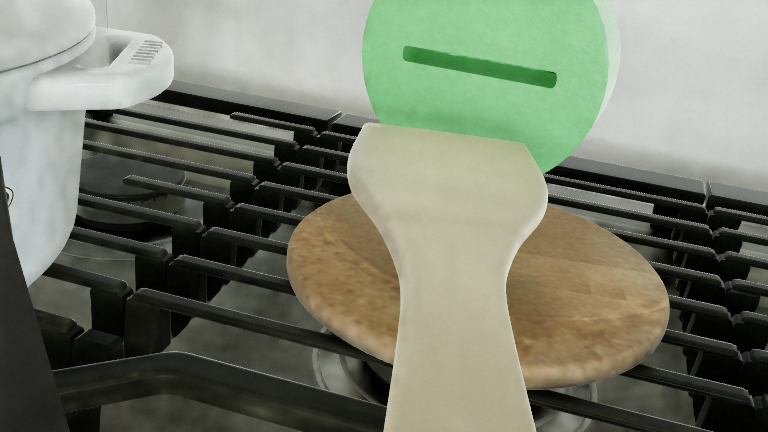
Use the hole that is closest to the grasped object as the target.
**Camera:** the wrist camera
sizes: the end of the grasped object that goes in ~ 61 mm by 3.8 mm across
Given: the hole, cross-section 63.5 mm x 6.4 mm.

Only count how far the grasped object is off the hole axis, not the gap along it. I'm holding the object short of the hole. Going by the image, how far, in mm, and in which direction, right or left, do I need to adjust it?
2 mm, right
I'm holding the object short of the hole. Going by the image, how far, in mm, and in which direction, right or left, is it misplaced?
2 mm, left
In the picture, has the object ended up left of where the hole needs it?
Yes
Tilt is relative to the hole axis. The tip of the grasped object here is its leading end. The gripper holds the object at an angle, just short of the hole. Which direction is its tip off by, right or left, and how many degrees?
Left, 20 degrees
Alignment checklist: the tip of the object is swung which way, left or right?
left
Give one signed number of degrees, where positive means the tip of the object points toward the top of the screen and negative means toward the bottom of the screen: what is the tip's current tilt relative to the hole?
-2
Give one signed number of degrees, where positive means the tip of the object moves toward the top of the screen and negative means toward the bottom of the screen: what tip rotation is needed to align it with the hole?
2
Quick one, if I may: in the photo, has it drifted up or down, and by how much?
Down, 19 mm
